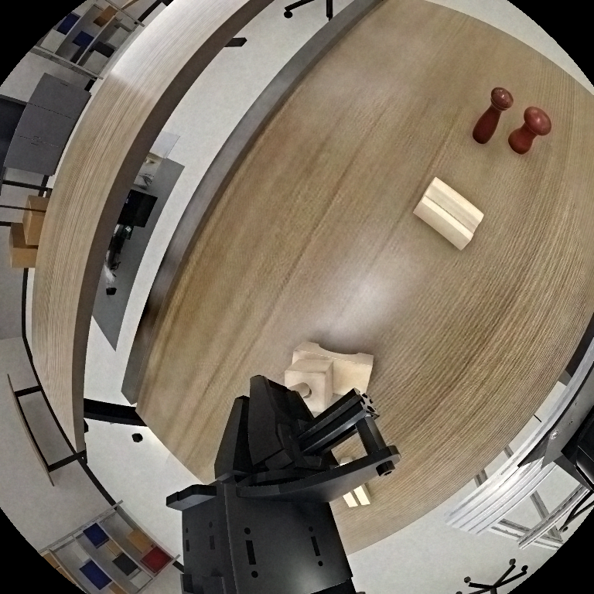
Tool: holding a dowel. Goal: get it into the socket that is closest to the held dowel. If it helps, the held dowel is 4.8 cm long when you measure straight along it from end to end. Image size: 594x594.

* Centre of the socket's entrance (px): (304, 392)
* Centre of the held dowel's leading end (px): (303, 388)
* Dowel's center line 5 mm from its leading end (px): (300, 390)
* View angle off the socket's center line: 30°
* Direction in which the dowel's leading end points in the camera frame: [0.45, 0.14, 0.88]
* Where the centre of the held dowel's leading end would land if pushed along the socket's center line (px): (306, 385)
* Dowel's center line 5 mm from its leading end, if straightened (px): (301, 391)

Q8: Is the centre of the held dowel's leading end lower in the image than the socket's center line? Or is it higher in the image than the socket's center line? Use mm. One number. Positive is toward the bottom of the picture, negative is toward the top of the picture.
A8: -5

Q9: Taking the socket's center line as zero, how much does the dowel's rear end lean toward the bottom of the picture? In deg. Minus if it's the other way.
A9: -11

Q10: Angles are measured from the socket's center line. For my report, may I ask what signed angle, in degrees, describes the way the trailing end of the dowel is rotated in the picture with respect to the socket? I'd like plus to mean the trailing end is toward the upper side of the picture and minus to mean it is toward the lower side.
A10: +11°
